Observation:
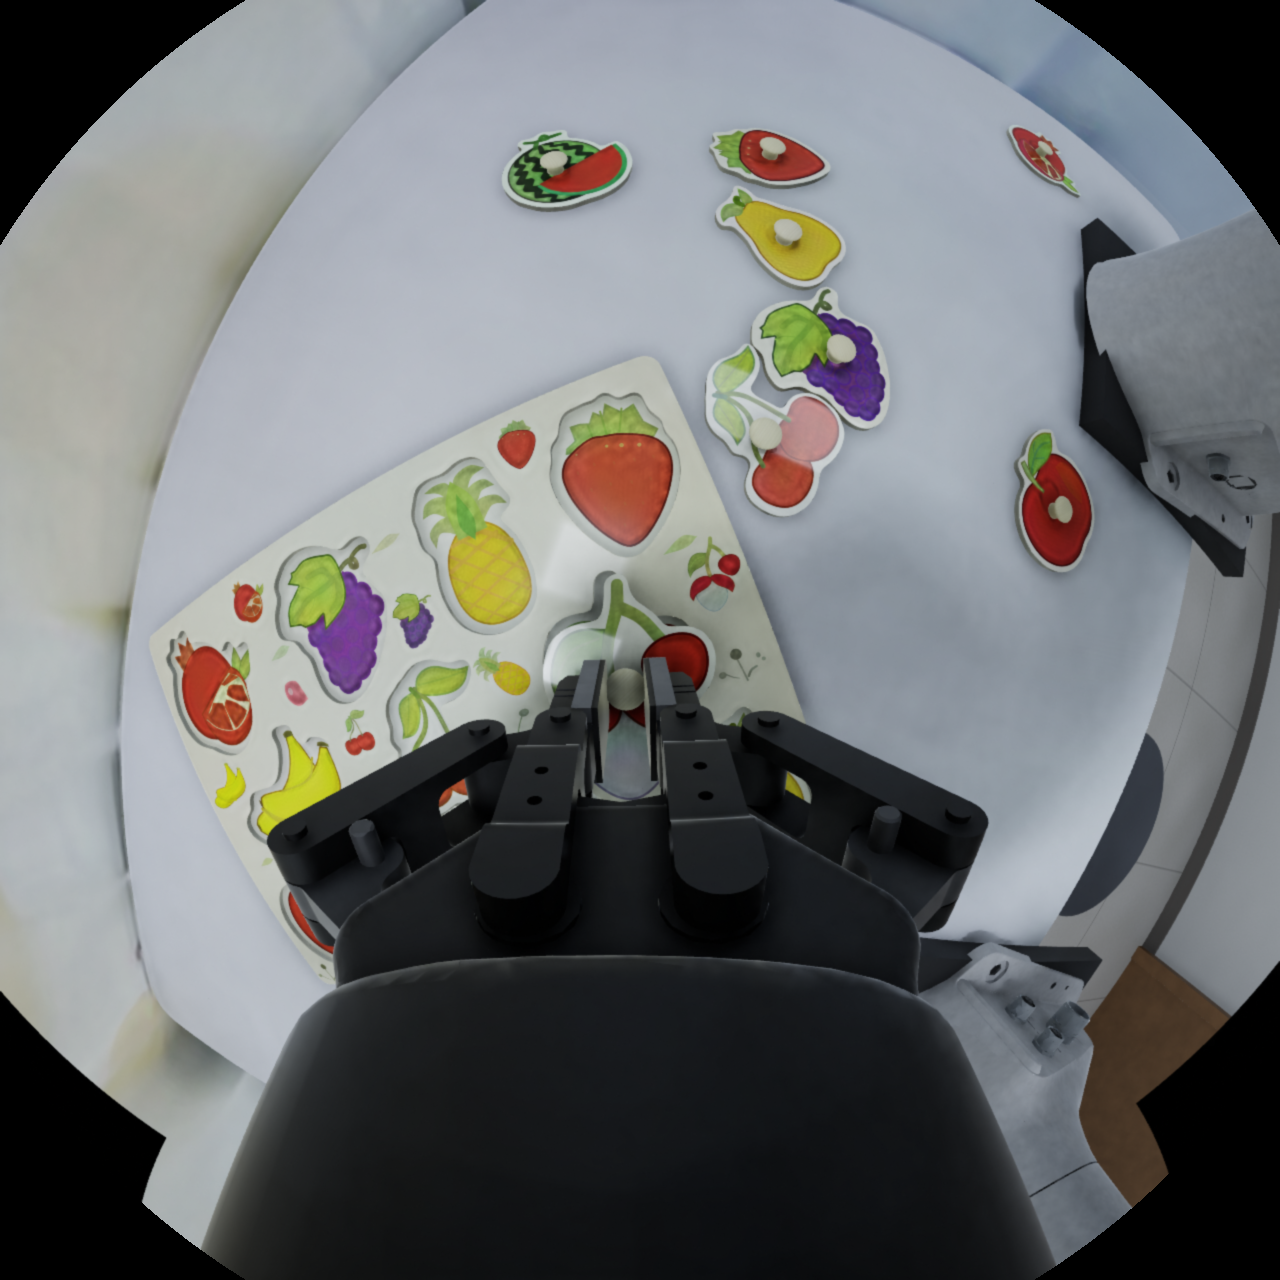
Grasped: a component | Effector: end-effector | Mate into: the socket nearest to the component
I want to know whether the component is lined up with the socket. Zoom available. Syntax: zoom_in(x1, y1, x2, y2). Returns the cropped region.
zoom_in(400, 450, 830, 880)
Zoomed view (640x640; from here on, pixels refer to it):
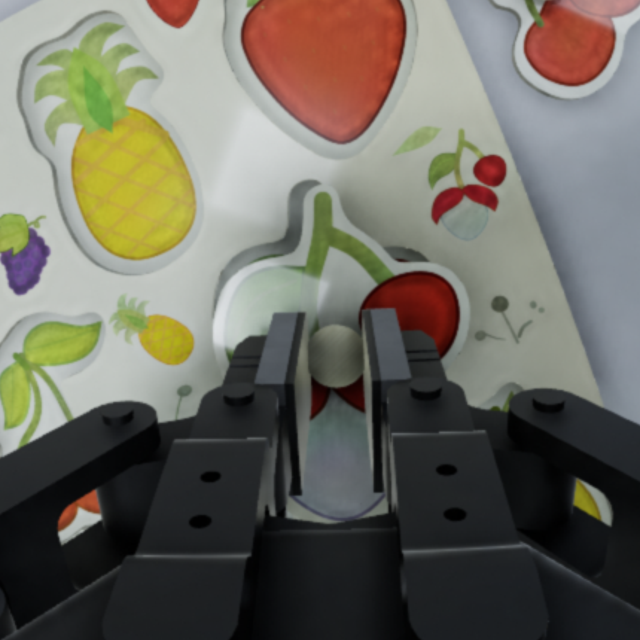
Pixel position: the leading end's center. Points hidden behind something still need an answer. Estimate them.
[330, 364]
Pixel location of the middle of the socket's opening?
[317, 339]
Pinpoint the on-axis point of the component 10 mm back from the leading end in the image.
[329, 370]
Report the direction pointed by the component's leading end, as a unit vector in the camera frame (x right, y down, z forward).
[-0.01, -0.02, 1.00]
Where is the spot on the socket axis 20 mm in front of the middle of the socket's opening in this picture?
[314, 354]
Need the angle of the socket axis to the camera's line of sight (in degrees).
11 degrees
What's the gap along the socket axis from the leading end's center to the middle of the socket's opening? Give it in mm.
Hard to tell from nearly end-on: roughly 23 to 43 mm. A look from the side would settle it.
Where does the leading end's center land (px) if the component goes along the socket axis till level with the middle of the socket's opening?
[332, 342]
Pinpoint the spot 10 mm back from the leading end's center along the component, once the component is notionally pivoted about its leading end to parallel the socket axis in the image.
[329, 374]
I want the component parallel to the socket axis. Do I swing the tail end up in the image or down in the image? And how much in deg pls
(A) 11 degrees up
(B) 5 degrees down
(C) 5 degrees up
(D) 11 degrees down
B
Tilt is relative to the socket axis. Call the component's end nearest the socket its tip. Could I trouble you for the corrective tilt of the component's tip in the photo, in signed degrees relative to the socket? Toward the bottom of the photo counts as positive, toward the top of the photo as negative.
-5°
